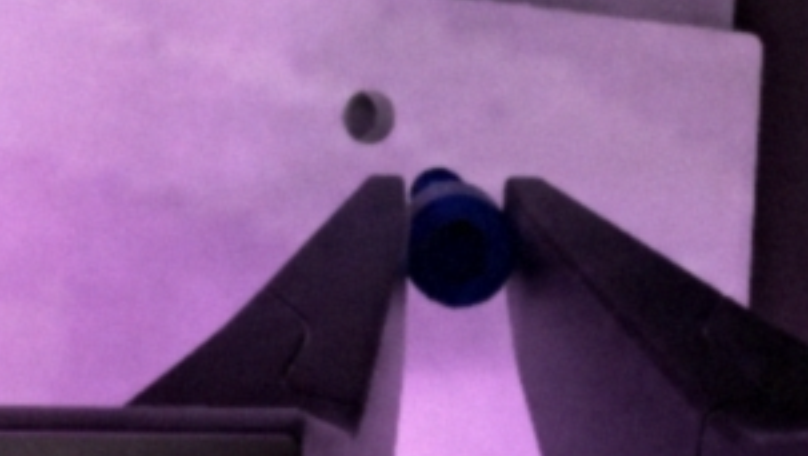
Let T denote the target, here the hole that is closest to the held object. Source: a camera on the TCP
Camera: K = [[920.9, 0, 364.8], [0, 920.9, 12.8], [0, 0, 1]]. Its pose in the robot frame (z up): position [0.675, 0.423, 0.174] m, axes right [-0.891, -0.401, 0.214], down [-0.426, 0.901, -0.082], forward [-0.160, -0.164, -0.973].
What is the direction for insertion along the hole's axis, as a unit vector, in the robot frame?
[0.00, 0.00, -1.00]

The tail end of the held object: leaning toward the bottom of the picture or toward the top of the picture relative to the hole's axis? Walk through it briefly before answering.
Leading end at [437, 195]
20 mm back along its center line: [450, 231]
If it were straight, that would be at [486, 214]
The difference has a component of 16.4 px toward the bottom of the picture
At about 8.45 px/mm, that's 16.4 / 8.45 = 1.9 mm
Its tail end leans asin(1.9 / 20) = 5° that way, so its leading end points toward the top of the picture
=> Down

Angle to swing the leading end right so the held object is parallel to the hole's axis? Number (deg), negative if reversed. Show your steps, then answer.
Leading end at [437, 195]
20 mm back along its center line: [450, 231]
If it were straight, that would be at [486, 214]
The difference has a component of 34.2 px left
At about 7.93 px/mm, that's 34.2 / 7.93 = 4.3 mm
Its tail end leans asin(4.3 / 20) = 12° that way, so its leading end points right
=> -12

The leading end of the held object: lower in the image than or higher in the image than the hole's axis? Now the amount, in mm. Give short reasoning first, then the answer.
Leading end at [437, 195], hole at [369, 116]
Gap along the axis ≈ 27.4 mm
Pushed straight in, it lands at [391, 178]
Its miss has a component of 61.6 px toward the bottom of the picture
Scale that way ≈ 5.91 px/mm
Offset = 61.6 / 5.91 = 10.4 mm
=> 10.4 mm lower

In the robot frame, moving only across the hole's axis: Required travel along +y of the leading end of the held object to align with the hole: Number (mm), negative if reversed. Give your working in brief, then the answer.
Move right ≈ -3.8 mm, along [-0.91, -0.41, 0.00]
Move toward the bottom of the picture ≈ -10.4 mm, along [-0.41, 0.91, 0.00]
y: -3.8 × -0.41 + -10.4 × 0.91 = -7.9 mm
=> -7.9
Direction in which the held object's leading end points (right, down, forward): [0.00, -0.01, 1.00]
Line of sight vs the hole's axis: 13°
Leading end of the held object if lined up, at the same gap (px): [411, 122]
